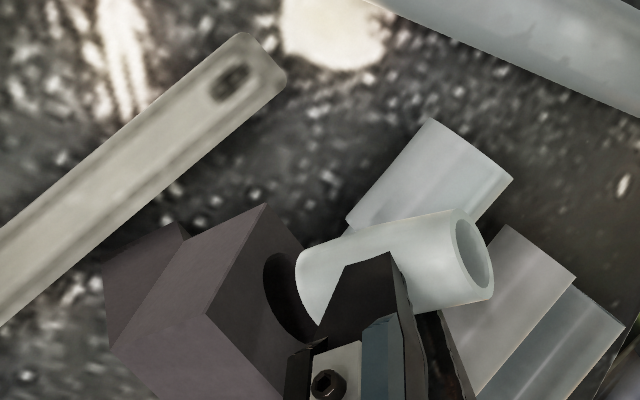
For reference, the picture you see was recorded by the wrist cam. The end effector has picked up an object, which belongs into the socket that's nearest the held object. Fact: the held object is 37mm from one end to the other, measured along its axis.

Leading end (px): [324, 291]
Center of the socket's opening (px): [296, 298]
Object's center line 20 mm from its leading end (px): [399, 272]
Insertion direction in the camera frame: [-0.77, 0.35, 0.52]
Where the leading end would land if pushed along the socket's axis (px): [301, 299]
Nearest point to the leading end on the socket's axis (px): [318, 290]
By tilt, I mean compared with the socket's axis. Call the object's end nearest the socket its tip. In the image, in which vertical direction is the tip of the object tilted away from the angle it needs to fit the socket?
Up
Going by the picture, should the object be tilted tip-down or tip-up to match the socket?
tip-down
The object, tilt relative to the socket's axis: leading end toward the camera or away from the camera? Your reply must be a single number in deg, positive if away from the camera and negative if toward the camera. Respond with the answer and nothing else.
1
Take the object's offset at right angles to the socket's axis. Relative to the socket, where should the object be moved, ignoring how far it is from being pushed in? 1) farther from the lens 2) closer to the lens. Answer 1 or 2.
2
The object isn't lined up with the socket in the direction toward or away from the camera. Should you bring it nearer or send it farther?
Nearer
